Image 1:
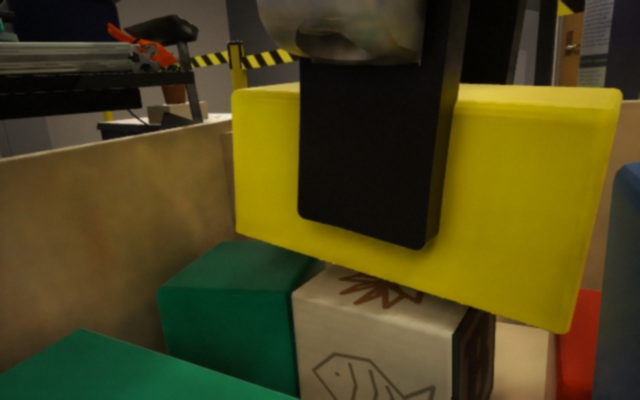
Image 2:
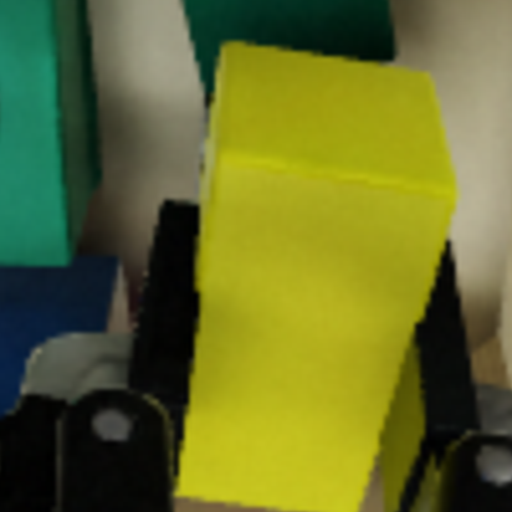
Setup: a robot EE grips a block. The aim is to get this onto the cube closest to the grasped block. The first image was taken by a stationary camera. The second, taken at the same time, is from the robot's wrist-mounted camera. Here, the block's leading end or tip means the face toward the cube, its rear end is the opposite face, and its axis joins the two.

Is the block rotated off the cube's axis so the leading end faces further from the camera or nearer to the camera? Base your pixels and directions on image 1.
further
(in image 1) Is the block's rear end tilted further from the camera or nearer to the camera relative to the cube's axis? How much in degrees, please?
nearer, 3 degrees
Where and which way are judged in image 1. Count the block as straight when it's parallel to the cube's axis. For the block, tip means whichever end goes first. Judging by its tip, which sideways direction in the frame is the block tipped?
Left
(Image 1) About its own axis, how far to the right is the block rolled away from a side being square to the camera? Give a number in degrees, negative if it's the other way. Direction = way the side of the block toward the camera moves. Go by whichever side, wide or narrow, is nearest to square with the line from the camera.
-23
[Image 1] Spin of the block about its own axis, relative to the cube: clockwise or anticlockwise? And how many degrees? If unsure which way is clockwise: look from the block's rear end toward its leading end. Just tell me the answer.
clockwise, 1 degree
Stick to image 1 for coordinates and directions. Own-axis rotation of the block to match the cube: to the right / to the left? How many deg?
right, 1 degree
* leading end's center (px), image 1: x=400, y=243
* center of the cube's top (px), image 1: x=398, y=275
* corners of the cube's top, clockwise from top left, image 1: x=287, y=292, x=365, y=238, x=500, y=260, x=453, y=337
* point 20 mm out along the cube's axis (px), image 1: x=396, y=174
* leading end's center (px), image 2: x=293, y=230
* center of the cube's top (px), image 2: x=291, y=205
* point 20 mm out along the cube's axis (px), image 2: x=292, y=279
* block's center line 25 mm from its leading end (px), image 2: x=289, y=344
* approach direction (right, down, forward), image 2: [0.00, -0.47, 0.88]
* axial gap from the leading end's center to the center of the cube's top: 6.6 mm
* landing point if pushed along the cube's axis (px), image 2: x=293, y=207
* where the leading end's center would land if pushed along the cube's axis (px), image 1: x=400, y=275
